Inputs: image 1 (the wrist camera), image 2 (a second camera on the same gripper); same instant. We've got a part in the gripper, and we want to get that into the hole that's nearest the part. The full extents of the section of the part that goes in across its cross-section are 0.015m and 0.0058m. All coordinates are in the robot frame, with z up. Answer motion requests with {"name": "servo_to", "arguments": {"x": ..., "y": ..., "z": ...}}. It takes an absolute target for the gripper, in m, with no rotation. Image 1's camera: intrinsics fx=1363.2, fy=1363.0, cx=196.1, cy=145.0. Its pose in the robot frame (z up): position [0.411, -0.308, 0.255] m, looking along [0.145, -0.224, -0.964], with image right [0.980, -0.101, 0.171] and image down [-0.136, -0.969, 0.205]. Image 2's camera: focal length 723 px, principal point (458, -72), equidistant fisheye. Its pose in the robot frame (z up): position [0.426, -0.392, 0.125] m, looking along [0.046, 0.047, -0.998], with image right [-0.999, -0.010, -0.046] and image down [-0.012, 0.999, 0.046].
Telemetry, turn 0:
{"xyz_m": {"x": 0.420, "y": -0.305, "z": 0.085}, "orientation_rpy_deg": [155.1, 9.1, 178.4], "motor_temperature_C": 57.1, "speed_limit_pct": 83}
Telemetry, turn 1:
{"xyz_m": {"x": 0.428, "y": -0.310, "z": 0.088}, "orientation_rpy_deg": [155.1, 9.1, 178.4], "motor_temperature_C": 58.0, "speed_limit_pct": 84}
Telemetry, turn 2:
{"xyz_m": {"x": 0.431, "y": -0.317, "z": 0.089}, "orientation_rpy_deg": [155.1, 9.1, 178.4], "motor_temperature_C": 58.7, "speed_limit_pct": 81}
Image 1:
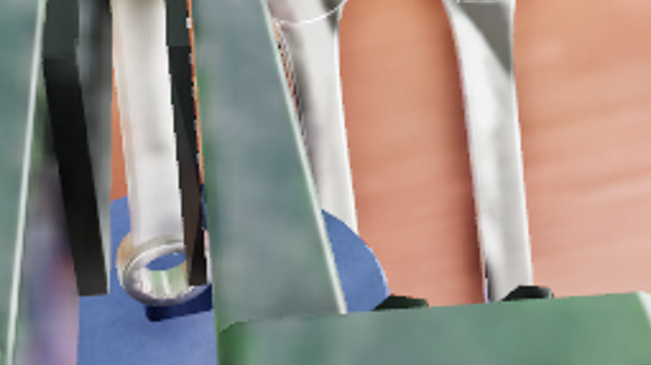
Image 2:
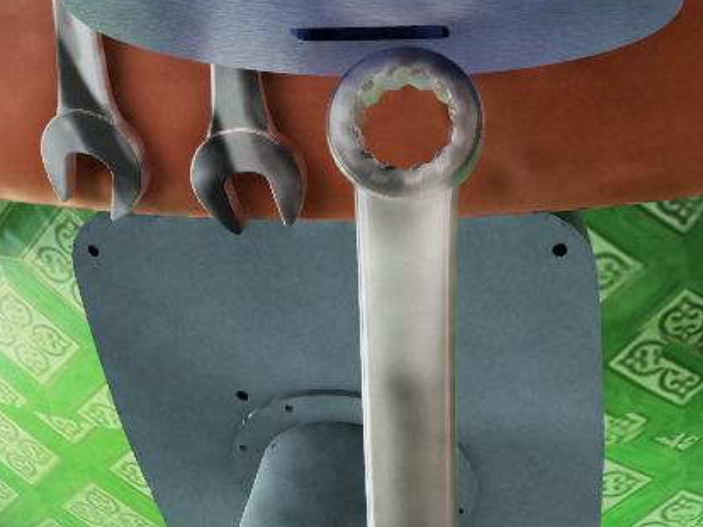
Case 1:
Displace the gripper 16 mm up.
{"name": "servo_to", "arguments": {"x": 0.431, "y": -0.317, "z": 0.105}}

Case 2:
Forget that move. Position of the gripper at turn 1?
{"x": 0.428, "y": -0.310, "z": 0.088}

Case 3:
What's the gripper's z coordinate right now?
0.089

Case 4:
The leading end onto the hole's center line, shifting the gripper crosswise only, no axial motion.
{"name": "servo_to", "arguments": {"x": 0.434, "y": -0.317, "z": 0.089}}
